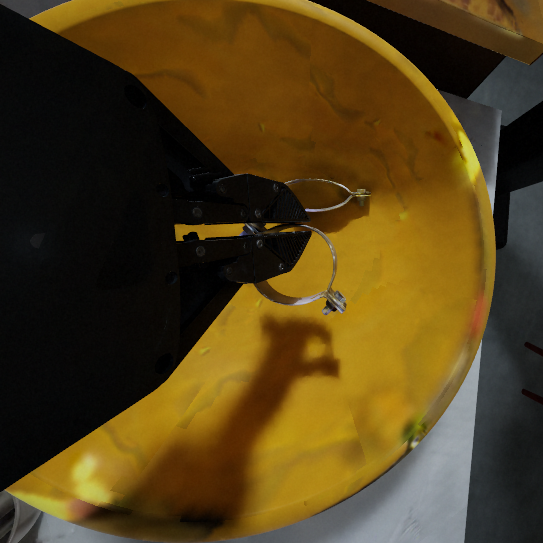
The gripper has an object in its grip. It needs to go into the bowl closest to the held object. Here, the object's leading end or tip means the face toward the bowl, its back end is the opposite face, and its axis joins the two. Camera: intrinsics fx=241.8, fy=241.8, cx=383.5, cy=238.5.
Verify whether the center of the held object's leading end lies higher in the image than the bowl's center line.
no

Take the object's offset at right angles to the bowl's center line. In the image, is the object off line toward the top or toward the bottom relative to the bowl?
Toward the bottom

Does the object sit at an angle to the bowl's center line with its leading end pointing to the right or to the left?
right

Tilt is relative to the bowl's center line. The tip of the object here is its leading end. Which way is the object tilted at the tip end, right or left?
Right

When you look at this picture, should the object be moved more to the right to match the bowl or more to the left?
left

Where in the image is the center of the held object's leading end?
[299, 262]

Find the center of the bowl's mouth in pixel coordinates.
[273, 246]

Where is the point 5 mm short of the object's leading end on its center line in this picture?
[298, 262]

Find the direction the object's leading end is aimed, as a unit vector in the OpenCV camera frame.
[-0.10, 0.01, 0.99]

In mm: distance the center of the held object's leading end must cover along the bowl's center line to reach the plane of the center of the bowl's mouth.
Can't tell exactly when looking along the axis: roughly 0 to 16 mm. A side view would settle it.

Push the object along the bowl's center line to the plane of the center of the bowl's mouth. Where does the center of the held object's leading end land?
[300, 262]

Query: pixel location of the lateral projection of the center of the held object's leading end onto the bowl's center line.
[272, 246]

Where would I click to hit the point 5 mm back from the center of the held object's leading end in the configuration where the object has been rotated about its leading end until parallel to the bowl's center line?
[299, 262]
